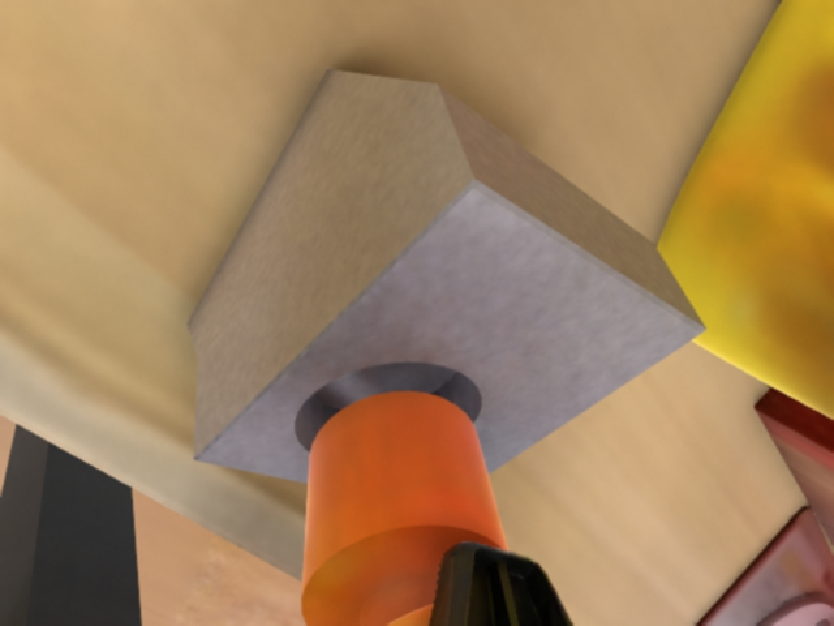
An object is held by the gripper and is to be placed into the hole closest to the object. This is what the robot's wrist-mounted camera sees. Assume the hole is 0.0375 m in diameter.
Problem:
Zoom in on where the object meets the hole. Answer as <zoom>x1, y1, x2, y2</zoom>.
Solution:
<zoom>210, 146, 690, 626</zoom>
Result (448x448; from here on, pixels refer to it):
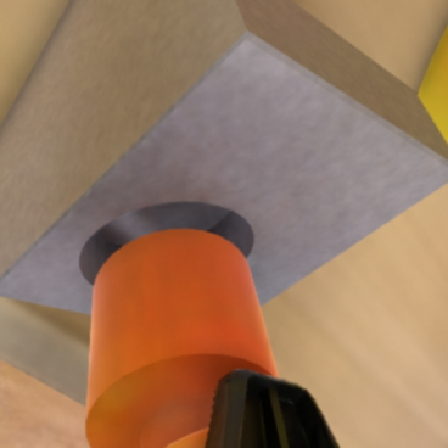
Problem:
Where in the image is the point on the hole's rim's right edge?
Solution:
(254, 238)
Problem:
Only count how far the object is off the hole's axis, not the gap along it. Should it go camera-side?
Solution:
Yes.
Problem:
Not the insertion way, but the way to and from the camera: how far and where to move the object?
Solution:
2.1 mm closer to the camera
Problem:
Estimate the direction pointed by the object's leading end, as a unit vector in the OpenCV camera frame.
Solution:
[-0.15, -0.54, 0.83]
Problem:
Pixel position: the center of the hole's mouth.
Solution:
(168, 255)
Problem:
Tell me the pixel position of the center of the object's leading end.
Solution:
(173, 290)
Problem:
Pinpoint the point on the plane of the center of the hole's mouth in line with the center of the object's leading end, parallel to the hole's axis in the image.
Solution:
(167, 260)
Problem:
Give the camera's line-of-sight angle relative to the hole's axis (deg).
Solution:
58°
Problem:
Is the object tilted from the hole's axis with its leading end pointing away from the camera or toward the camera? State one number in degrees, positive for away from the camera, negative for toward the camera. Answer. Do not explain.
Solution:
16
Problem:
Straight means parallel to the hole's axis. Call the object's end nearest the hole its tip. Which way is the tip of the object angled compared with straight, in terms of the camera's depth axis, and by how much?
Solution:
Away from the camera, 16°
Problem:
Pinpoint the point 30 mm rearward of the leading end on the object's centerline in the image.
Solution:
(195, 420)
